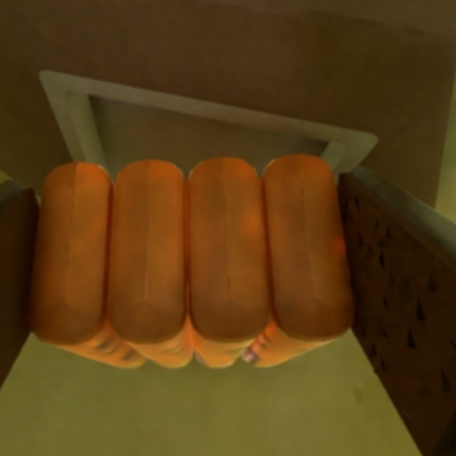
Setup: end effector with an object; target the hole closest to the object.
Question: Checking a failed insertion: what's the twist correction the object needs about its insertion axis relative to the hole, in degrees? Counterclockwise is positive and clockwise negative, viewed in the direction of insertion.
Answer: -5.1°
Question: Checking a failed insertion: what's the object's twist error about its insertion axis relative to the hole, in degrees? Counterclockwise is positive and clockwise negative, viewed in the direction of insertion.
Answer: 5.1°
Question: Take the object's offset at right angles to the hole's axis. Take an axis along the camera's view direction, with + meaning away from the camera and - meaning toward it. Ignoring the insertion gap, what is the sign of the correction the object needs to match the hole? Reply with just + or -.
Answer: +
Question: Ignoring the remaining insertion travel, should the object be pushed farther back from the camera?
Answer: Yes.
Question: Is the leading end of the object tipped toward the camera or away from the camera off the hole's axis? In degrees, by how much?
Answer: 1.1 degrees away
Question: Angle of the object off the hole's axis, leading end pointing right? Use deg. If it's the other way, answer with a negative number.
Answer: -11.9
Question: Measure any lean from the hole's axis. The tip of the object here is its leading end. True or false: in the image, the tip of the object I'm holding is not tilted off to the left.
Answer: False
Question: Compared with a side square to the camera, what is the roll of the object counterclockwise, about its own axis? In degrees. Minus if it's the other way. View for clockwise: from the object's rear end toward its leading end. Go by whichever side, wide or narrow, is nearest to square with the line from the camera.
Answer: 1.2
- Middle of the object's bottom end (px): (190, 222)
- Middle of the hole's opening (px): (194, 194)
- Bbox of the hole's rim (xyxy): [61, 88, 351, 255]
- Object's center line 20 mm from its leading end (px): (191, 287)
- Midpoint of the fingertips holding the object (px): (185, 232)
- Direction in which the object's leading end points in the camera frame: [-0.01, -0.95, 0.31]
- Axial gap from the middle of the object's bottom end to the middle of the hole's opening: 12.7 mm
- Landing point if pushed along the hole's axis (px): (198, 186)
